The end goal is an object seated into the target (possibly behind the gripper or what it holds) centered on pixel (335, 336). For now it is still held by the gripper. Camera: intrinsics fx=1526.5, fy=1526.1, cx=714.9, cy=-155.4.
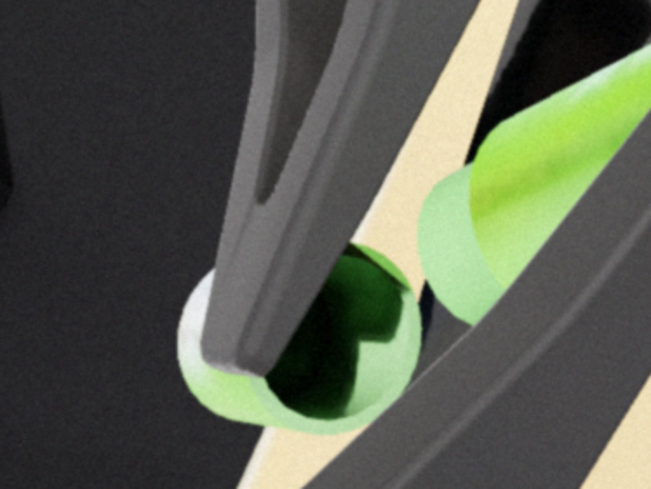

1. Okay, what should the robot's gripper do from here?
Swing the object's tail end 14° toward the bottom of the picture and 13° nearer to the camera, pivoting on its leading end. Move the object 7.8 mm toward the bottom of the picture and 4.2 mm nearer to the camera. Then guide it straight in.
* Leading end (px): [482, 247]
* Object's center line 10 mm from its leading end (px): [552, 215]
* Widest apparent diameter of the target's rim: 168 px
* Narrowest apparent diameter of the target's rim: 147 px
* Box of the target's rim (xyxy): [256, 254, 409, 420]
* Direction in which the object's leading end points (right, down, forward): [-0.71, 0.43, 0.56]
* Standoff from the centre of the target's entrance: 25.6 mm
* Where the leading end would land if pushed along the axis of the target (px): [376, 256]
